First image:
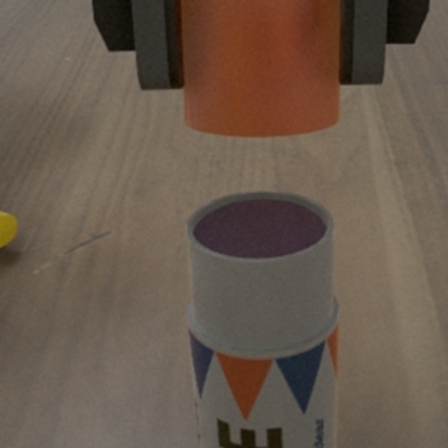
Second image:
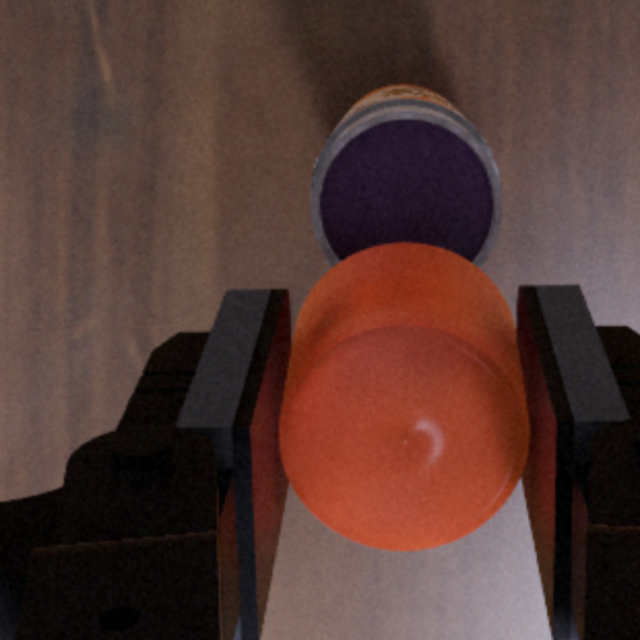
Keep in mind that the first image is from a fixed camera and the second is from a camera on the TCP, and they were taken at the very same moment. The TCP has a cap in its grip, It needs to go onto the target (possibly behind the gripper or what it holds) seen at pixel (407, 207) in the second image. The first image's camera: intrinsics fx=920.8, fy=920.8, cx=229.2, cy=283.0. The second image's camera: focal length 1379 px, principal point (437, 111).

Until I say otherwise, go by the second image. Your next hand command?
Swing the cap's tail end 10° toward the top of the picture, pivoting on its leading end. Shift the cap 15.8 mm toward the top of the picture. Then push it straight on.
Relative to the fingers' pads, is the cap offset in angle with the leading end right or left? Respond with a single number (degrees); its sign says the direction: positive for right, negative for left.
0
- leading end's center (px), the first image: (261, 119)
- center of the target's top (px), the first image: (259, 223)
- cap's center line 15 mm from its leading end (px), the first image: (260, 31)
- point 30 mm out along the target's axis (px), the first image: (253, 47)
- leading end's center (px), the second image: (405, 349)
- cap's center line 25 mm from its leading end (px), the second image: (404, 442)
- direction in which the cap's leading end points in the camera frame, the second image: [-0.02, -0.22, 0.98]
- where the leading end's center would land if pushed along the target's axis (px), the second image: (404, 328)
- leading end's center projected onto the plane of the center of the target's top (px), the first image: (263, 181)
